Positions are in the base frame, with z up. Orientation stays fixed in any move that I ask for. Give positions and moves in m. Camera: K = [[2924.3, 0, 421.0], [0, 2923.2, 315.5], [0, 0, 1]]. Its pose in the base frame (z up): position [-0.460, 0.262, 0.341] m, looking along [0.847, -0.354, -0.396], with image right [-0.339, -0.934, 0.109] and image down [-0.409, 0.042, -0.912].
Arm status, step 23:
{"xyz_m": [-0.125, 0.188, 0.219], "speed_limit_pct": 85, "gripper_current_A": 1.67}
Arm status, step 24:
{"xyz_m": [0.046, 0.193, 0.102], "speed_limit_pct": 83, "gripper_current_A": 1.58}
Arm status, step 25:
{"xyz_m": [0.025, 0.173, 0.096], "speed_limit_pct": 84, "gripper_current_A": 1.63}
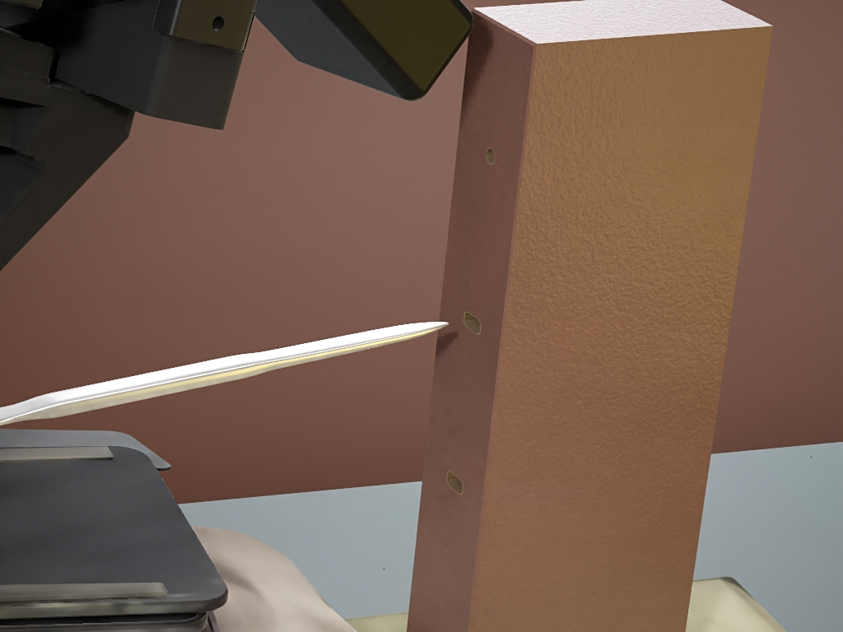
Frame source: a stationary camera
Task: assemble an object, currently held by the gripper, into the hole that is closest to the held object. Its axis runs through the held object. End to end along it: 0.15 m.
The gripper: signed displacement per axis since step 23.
[0.150, -0.015, -0.123]
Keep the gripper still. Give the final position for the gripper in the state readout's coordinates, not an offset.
[0.025, 0.173, 0.096]
